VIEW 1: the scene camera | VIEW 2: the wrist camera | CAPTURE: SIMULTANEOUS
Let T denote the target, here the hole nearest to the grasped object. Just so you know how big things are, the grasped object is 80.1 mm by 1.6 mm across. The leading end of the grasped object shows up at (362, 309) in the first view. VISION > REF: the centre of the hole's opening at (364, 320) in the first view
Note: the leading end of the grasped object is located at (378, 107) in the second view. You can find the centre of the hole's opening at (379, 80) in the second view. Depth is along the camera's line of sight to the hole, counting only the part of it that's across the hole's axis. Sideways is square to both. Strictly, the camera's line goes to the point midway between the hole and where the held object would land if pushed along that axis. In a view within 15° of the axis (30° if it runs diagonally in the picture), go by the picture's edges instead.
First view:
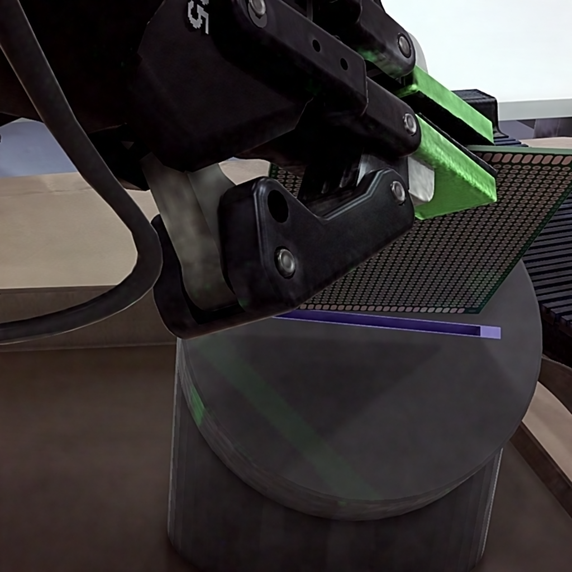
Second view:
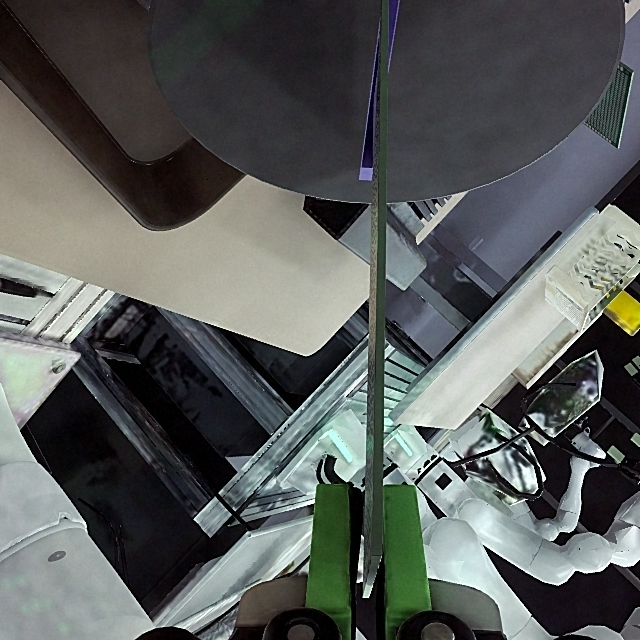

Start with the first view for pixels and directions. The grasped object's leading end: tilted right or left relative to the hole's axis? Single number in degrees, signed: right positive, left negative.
1.3
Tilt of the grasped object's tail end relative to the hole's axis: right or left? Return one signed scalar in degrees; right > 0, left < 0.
-1.3
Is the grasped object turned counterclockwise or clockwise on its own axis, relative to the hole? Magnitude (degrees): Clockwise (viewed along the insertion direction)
Counterclockwise, 3.6°
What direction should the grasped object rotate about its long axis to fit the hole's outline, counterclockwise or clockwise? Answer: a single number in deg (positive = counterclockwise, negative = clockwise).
-3.6
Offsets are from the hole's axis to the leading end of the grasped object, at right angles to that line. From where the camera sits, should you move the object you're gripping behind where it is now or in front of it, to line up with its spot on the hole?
Behind
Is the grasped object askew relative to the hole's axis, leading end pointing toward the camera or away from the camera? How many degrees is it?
Away, 1.0°
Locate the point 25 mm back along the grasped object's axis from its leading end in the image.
(374, 283)
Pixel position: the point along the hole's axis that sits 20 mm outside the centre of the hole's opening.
(375, 300)
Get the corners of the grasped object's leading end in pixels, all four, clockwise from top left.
(243, 304), (478, 310), (478, 314), (243, 308)
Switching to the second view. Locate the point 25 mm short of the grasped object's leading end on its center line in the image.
(377, 184)
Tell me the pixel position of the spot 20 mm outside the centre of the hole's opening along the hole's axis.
(378, 139)
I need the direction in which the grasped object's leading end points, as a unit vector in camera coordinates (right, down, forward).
[0.05, -0.91, 0.42]
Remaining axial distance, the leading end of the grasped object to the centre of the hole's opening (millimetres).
11.7 mm
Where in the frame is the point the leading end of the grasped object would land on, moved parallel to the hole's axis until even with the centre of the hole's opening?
(379, 72)
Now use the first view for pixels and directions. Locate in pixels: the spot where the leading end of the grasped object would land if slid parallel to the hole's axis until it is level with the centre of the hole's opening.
(355, 320)
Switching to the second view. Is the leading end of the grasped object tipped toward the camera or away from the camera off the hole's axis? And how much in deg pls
Away, 1.6°
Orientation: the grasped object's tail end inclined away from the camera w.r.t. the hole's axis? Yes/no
No
